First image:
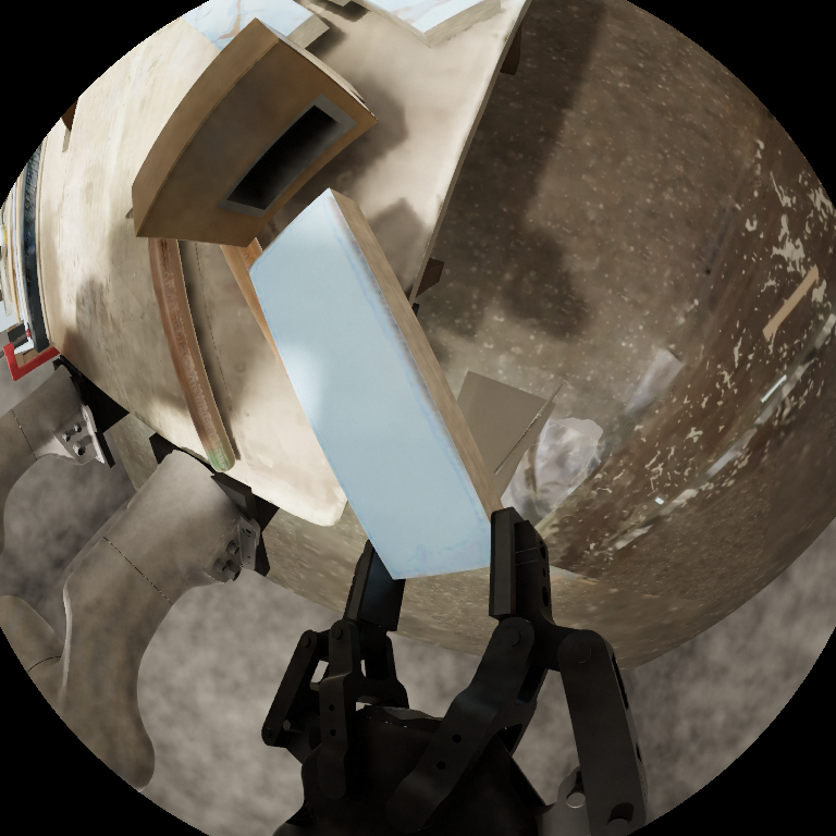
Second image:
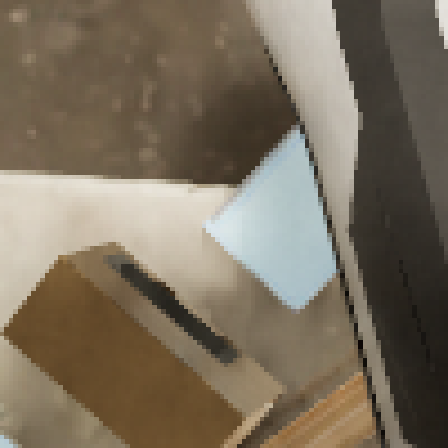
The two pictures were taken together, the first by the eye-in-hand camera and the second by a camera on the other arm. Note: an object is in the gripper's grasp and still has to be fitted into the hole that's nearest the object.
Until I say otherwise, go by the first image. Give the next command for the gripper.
Tilt the object's back end 3° right, pivoting on its leading end. Shift the object 8.5 mm right and 12.8 mm towards the camera. Then slide it straight in.
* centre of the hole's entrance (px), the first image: (284, 161)
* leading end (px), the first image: (299, 234)
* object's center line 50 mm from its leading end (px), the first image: (344, 337)
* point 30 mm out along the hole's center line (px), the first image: (308, 204)
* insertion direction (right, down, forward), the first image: [-0.47, -0.88, -0.05]
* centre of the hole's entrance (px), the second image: (172, 307)
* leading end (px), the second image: (254, 267)
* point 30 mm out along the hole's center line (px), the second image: (219, 251)
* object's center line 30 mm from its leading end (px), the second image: (305, 213)
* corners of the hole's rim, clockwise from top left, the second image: (112, 266), (130, 260), (231, 348), (215, 356)
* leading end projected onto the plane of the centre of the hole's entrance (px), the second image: (202, 327)
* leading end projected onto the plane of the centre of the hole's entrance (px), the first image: (276, 187)
